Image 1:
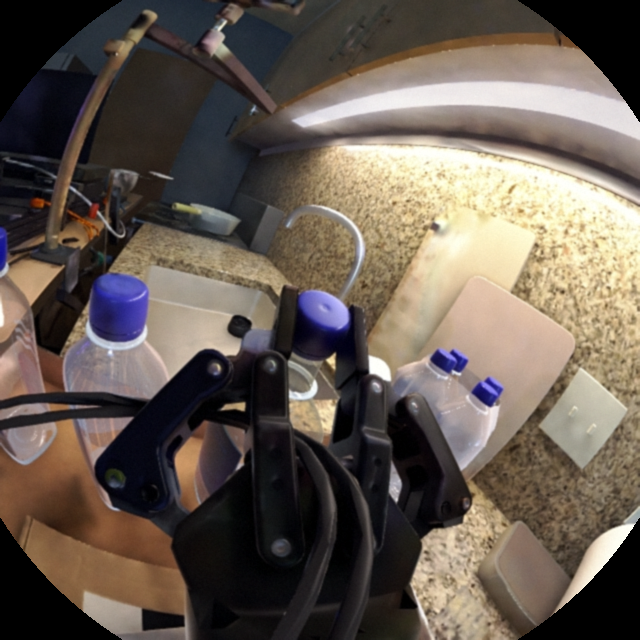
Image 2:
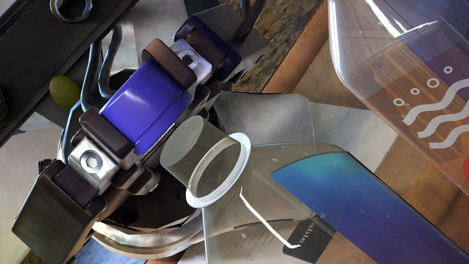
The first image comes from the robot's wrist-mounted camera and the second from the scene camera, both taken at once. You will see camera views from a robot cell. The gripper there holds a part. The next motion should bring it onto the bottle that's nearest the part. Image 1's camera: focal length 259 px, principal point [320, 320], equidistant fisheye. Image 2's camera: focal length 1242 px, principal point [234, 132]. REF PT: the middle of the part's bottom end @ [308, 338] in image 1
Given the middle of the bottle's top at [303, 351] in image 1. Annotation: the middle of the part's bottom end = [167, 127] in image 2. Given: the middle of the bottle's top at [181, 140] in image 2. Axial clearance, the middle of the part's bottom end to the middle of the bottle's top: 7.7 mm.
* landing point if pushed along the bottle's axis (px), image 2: [182, 139]
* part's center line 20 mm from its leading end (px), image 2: [125, 89]
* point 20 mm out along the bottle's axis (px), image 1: [320, 318]
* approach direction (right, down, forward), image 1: [-0.43, 0.84, 0.32]
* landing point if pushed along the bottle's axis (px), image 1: [302, 350]
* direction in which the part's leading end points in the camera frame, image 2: [0.73, 0.68, 0.10]
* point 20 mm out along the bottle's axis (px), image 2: [141, 108]
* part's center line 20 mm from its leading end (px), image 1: [323, 310]
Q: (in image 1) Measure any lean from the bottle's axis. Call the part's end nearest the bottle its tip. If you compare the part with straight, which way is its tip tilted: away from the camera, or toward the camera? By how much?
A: Away from the camera, 19 degrees
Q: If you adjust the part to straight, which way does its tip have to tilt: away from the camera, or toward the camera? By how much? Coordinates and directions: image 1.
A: Toward the camera, 19 degrees
